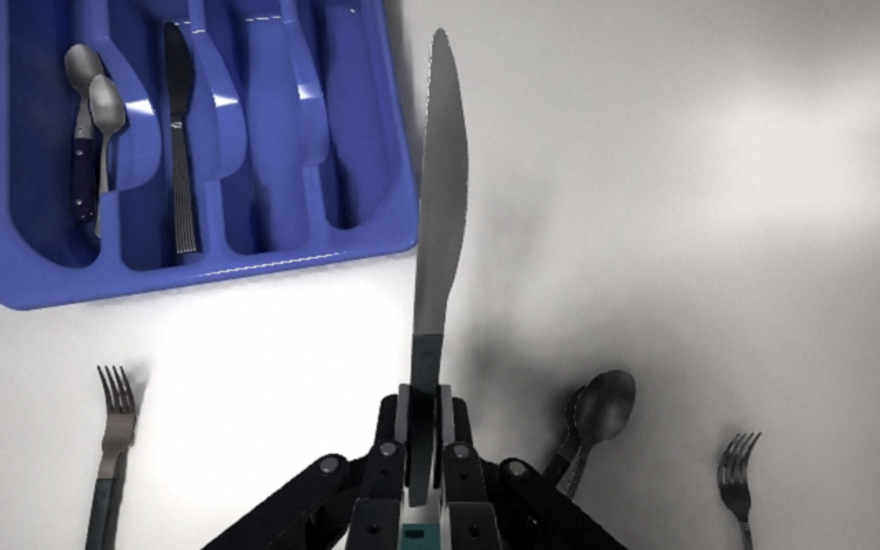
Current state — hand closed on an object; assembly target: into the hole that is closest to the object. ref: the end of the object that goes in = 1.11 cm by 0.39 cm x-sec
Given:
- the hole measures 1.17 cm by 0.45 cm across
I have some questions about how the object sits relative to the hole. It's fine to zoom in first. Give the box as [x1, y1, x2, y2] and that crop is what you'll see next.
[340, 410, 480, 550]
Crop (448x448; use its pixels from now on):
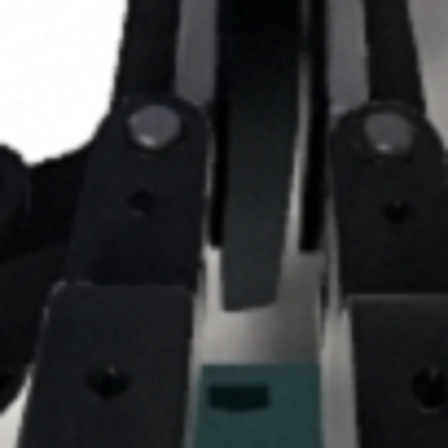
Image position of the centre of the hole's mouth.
(239, 397)
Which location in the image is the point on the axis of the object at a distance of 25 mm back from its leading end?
(255, 206)
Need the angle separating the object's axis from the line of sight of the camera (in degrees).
32°
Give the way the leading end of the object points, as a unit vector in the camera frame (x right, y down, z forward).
[-0.07, 0.91, 0.40]
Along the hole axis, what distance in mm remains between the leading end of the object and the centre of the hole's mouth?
29.6 mm
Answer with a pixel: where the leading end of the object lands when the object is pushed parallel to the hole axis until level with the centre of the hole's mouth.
(242, 402)
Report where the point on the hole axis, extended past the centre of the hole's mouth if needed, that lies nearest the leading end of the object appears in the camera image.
(244, 299)
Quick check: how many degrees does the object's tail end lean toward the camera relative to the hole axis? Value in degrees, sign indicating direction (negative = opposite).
-2
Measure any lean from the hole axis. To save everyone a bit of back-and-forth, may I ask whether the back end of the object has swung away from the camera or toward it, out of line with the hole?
Away
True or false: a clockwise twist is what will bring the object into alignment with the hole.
True
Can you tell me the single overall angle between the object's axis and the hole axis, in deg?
2°
